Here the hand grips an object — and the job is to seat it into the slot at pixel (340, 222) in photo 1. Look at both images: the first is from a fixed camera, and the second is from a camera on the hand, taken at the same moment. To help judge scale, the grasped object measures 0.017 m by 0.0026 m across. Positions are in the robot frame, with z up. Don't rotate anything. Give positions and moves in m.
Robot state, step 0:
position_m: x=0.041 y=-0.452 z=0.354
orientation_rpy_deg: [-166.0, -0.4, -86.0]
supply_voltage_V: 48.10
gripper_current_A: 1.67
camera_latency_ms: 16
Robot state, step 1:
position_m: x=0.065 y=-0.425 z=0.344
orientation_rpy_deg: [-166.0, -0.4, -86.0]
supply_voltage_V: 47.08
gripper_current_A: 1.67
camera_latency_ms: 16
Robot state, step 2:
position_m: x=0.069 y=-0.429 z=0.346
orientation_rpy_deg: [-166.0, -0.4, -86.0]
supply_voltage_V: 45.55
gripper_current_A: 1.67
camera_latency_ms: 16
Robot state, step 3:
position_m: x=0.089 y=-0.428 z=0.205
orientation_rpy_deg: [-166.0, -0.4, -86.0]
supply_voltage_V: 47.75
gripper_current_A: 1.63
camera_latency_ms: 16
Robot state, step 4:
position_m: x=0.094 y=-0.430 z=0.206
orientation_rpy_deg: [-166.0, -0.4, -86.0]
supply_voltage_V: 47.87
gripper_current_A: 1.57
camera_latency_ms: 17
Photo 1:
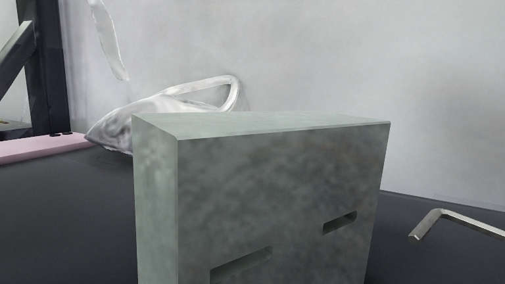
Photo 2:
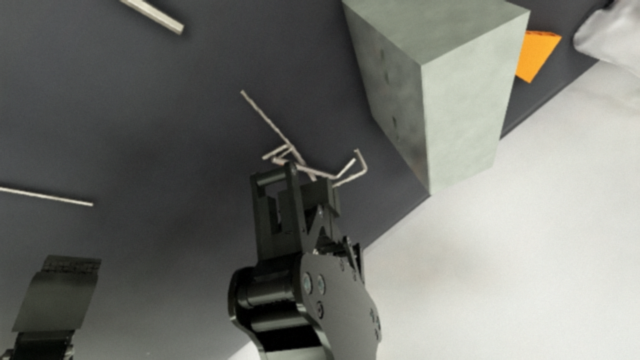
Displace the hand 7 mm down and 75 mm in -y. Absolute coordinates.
x=0.094 y=-0.505 z=0.199

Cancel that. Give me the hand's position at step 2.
x=0.069 y=-0.429 z=0.346

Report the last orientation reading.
[-166.0, -0.4, -86.0]
